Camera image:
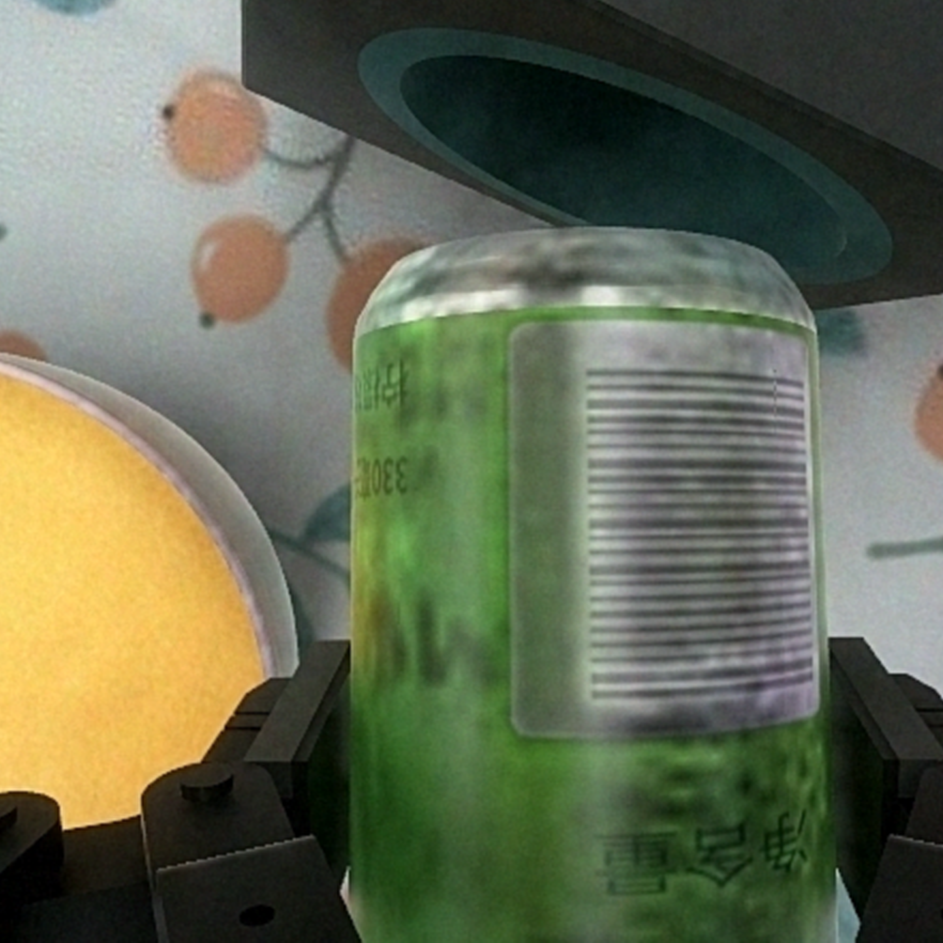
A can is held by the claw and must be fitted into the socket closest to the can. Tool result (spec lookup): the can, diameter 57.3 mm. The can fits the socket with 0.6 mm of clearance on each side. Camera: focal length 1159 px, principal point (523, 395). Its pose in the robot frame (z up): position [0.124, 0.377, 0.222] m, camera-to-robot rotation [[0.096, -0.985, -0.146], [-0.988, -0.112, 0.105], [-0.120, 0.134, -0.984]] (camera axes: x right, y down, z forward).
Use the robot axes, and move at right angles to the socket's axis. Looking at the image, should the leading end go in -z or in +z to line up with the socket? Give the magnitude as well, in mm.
2 mm +z
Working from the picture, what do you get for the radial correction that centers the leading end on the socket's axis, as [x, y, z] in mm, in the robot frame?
[0.6, 0.0, 2.4]
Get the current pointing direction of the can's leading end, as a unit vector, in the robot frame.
[0.96, 0.13, -0.24]
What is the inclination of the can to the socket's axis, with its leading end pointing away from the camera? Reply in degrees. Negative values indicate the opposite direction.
2
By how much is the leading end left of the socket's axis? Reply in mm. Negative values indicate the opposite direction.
0
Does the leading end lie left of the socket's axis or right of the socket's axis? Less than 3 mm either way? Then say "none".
none
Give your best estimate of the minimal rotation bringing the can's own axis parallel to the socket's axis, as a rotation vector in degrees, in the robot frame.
[-5, 1, -21]
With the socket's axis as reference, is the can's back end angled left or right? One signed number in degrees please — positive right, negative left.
21
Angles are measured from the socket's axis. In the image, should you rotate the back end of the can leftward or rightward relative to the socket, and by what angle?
Leftward, 21°
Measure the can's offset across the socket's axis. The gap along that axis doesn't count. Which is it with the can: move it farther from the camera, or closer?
Move it closer to the camera, 3 mm.
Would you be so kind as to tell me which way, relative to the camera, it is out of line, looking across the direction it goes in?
Away from the camera
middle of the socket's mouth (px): (617, 174)
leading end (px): (581, 274)
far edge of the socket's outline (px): (598, 226)
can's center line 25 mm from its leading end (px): (584, 471)
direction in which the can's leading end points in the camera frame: [-0.01, -0.99, 0.11]
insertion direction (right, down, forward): [0.36, -0.93, 0.08]
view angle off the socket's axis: 74°
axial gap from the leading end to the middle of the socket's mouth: 13 mm
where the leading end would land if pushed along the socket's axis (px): (617, 180)
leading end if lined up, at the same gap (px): (581, 269)
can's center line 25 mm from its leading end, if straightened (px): (511, 458)
